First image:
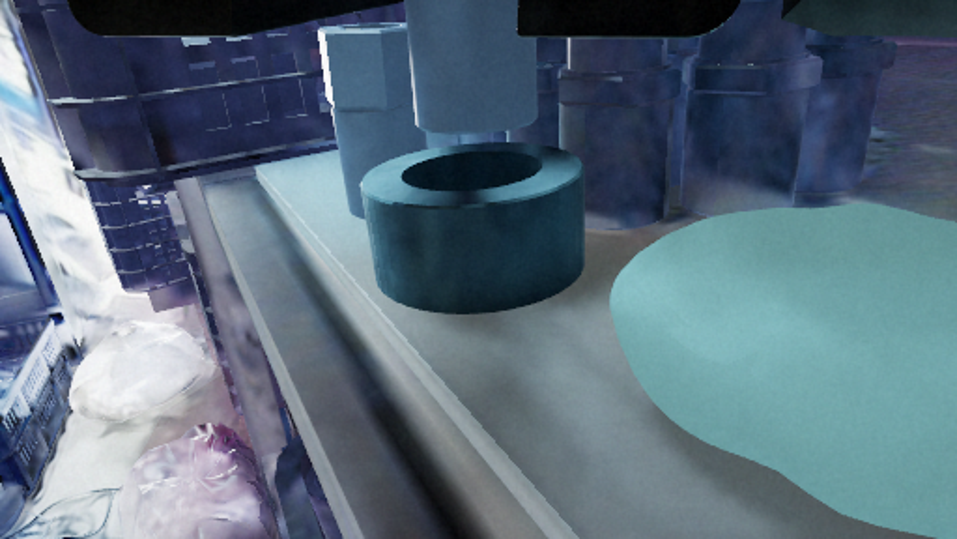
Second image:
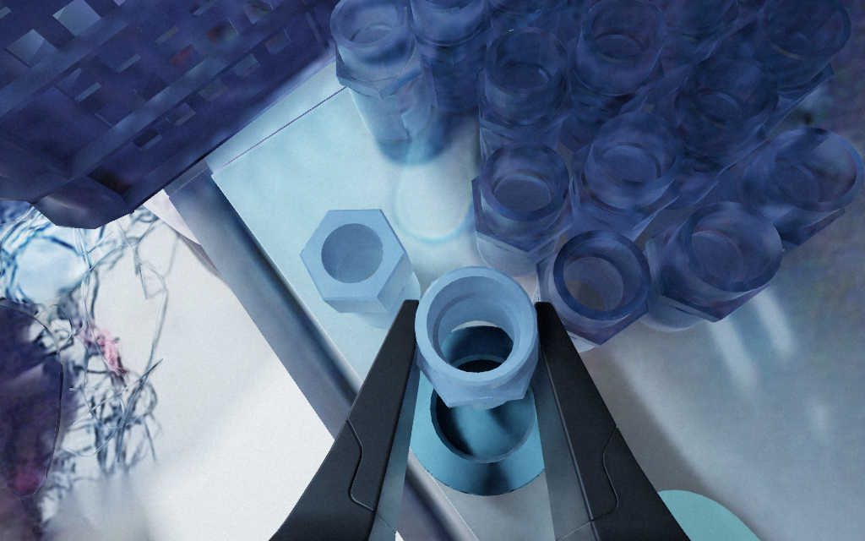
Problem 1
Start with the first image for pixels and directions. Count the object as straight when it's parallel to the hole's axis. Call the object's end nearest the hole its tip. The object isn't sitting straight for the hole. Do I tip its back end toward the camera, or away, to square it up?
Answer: Toward
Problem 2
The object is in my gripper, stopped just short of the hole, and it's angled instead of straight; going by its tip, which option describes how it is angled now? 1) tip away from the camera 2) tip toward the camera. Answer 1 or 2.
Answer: 2
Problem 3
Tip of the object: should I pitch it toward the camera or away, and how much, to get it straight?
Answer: Away, 2.1°
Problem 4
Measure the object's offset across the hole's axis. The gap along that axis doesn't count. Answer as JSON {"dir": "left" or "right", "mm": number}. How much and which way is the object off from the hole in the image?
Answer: {"dir": "right", "mm": 2.2}
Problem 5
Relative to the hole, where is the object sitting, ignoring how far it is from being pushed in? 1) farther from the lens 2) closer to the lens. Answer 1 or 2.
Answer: 1
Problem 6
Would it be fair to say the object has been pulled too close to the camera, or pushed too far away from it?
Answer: pushed
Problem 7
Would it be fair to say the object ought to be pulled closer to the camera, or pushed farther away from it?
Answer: pulled
